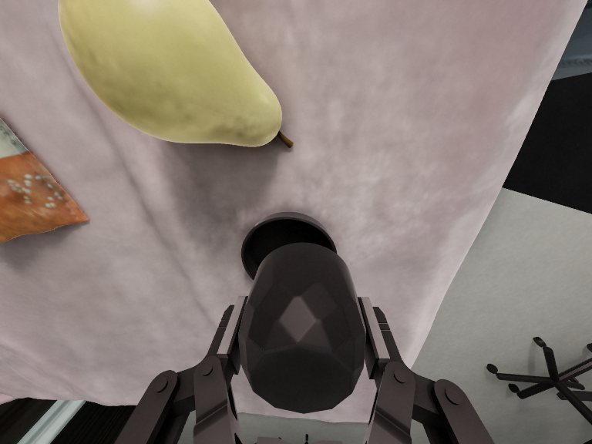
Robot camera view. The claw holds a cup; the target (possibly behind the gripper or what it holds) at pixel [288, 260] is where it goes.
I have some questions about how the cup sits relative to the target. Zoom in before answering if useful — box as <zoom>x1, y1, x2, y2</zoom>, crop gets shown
<zoom>180, 184, 440, 444</zoom>
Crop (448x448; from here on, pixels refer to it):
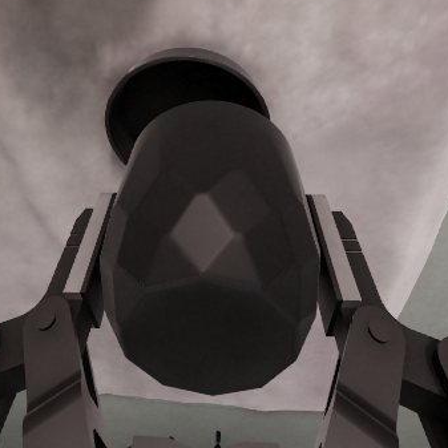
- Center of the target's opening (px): [186, 131]
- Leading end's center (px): [211, 174]
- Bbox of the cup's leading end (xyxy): [130, 100, 295, 235]
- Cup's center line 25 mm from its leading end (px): [210, 217]
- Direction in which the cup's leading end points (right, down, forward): [0.05, -0.35, 0.94]
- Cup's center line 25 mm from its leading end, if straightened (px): [210, 221]
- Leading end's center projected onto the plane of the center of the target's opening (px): [212, 147]

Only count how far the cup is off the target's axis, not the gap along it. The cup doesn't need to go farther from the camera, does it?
No, it doesn't.

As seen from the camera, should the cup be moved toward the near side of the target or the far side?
near

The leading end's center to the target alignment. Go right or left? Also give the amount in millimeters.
13.6 mm left

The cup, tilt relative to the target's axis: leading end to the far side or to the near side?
Far side
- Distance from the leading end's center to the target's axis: 16.0 mm
